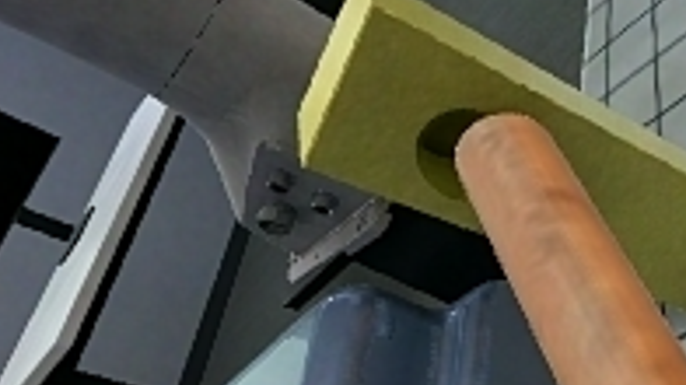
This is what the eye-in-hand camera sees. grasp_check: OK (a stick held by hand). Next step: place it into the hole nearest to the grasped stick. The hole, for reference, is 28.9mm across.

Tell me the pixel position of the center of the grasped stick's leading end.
(506, 156)
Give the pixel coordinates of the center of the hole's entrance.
(469, 157)
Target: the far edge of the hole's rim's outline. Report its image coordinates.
(490, 199)
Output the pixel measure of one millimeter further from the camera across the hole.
3.4
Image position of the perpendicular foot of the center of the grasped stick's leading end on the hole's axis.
(481, 183)
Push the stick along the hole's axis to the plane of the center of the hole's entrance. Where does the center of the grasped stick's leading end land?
(493, 132)
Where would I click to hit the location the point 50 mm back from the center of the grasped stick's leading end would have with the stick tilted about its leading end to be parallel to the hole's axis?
(548, 237)
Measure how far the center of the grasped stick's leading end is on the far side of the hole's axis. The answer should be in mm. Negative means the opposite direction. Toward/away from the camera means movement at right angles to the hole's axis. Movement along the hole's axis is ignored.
-4.7
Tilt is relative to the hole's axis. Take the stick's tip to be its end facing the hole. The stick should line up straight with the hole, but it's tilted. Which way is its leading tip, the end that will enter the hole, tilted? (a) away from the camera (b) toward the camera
b
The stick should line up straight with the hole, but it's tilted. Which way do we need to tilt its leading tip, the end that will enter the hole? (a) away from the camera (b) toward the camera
a
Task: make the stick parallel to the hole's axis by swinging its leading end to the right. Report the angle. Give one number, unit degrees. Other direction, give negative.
+1.2
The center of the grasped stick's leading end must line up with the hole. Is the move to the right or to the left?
Left
